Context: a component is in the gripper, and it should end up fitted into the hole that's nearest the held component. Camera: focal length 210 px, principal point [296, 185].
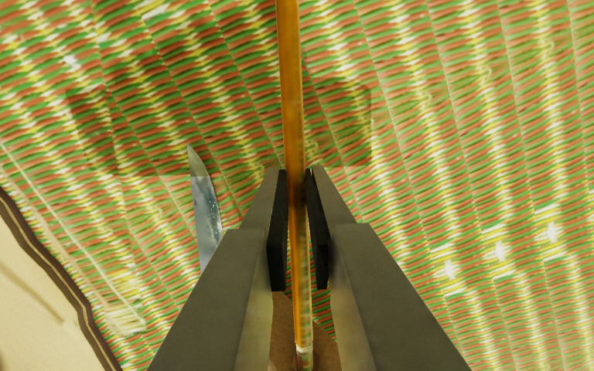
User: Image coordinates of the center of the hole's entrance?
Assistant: [306, 361]

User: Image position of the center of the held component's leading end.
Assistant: [305, 368]

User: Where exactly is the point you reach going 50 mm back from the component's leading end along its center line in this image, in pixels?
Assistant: [300, 262]

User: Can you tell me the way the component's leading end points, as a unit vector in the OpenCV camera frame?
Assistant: [0.05, 0.99, 0.16]

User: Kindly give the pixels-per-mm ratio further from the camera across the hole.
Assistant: 2.2

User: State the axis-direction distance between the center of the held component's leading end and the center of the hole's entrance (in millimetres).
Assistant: 1.8 mm

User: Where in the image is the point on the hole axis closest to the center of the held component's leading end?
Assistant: [306, 358]

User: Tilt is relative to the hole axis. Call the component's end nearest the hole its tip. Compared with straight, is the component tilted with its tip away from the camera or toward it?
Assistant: It's tilted with its tip toward the camera.

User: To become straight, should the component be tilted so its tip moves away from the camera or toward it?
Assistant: It should be tilted so its tip moves away from the camera.

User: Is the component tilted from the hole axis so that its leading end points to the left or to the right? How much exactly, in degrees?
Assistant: 0 degrees

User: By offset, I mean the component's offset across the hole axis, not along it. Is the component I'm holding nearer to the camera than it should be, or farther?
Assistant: It's nearer than it should be.

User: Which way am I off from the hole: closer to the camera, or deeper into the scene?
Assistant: Closer to the camera.
